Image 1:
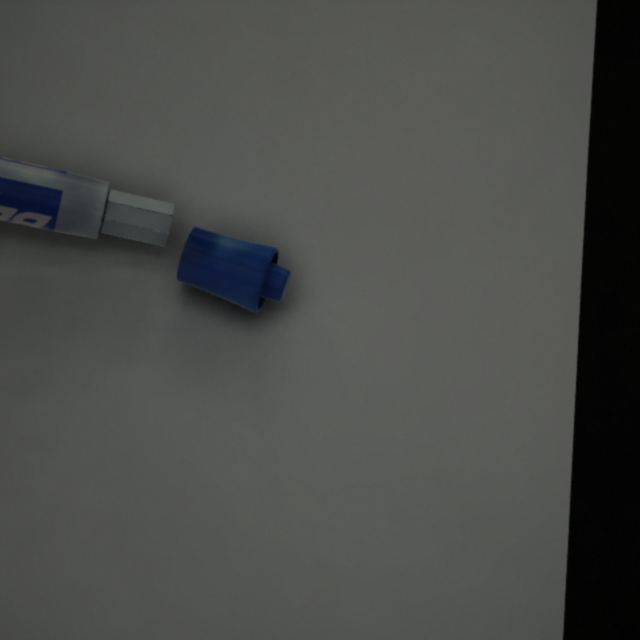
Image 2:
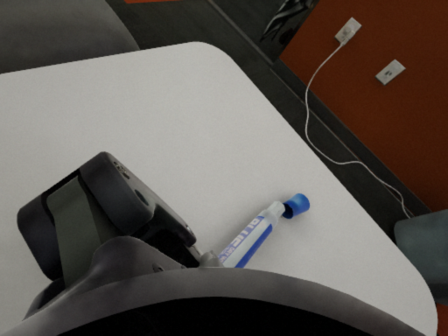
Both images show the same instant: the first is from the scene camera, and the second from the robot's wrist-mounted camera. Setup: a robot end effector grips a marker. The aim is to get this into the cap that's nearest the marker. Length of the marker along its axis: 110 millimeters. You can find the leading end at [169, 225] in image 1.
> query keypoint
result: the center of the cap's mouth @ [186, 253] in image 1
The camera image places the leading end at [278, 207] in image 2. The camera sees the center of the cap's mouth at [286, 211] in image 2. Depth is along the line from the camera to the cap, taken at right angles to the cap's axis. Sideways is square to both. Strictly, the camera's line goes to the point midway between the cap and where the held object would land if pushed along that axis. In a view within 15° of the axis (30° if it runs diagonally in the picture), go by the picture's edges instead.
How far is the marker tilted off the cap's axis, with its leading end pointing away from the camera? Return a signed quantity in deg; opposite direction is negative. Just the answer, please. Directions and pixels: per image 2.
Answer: 9

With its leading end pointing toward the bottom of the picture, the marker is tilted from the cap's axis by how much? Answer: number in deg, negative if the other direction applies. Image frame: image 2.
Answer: -12

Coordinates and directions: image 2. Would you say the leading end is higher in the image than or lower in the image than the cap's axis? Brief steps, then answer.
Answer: Leading end at [278, 207], cap at [286, 211]
Gap along the axis ≈ 7.6 mm
Pushed straight in, it lands at [283, 204]
Its miss has a component of 6.9 px toward the top of the picture
Scale that way ≈ 1.12 px/mm
Offset = 6.9 / 1.12 = 6.2 mm
So: Higher

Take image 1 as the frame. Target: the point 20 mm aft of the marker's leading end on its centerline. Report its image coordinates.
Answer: [98, 209]

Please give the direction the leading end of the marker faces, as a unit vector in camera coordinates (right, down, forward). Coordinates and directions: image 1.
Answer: [0.97, 0.21, 0.14]

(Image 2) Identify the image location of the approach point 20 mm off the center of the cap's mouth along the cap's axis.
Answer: [272, 219]

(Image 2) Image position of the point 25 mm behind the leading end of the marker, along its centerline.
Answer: [265, 221]

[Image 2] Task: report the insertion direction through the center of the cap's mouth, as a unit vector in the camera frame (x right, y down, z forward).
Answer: [0.78, -0.25, 0.57]

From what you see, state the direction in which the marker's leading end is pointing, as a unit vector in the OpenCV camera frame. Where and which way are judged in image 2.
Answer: [0.59, -0.35, 0.73]

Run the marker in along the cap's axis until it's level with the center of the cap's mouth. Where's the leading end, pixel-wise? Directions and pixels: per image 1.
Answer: [194, 233]

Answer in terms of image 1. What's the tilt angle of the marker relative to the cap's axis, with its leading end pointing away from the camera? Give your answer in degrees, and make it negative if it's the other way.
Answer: 14

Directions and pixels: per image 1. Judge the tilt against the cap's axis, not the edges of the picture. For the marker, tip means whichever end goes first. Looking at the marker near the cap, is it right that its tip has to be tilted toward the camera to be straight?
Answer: Yes
